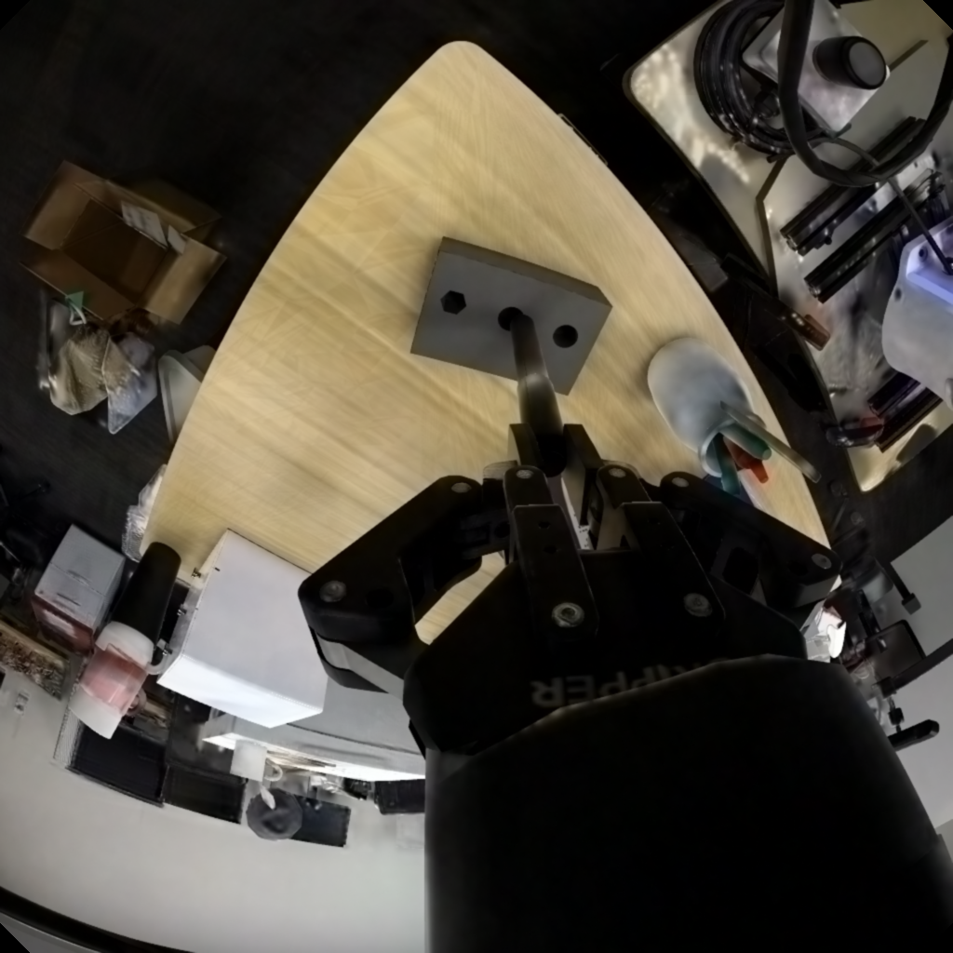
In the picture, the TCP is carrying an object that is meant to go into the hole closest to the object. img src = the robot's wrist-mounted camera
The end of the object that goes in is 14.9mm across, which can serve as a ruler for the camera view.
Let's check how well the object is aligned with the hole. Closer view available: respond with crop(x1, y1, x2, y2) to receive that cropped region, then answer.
crop(470, 260, 570, 360)
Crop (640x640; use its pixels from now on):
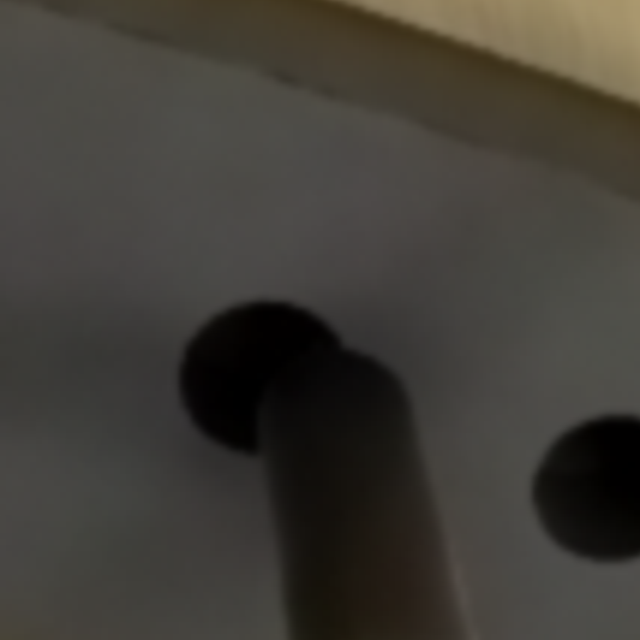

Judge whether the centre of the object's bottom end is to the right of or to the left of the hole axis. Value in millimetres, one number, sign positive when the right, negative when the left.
5.7

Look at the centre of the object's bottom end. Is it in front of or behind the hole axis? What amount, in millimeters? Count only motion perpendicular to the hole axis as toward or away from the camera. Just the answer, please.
4.4 mm behind

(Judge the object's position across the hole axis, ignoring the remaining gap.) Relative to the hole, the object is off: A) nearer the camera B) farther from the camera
B

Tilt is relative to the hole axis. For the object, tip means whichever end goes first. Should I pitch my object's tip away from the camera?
No.

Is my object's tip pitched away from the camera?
Yes.

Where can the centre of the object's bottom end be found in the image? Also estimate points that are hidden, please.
[334, 418]

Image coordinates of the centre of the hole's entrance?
[264, 378]

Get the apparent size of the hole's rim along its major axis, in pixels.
172

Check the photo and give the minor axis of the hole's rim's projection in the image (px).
153

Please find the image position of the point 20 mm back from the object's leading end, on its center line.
[351, 498]

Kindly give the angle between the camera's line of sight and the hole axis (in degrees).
23

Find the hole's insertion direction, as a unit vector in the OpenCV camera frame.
[-0.01, -0.68, 0.73]

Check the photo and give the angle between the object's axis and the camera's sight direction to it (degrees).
22

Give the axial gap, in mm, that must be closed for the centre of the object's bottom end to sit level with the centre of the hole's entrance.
2.8 mm

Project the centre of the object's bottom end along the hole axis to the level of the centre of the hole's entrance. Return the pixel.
[331, 406]

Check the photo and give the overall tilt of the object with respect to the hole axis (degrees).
3
